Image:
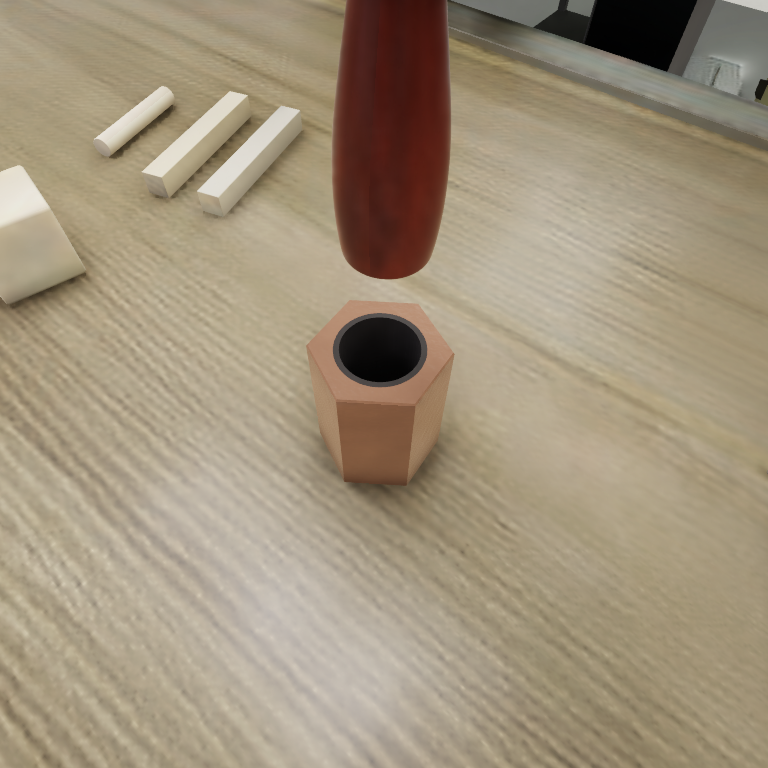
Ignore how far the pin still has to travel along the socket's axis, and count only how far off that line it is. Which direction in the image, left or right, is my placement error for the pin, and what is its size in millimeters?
Right, 1.0 mm
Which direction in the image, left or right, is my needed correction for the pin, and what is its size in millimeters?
Left, 1.0 mm
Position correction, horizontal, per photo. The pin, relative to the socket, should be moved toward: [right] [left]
Left
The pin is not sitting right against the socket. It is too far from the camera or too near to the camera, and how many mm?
Too near to the camera, by 3.0 mm.
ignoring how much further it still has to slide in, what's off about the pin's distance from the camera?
it's too close
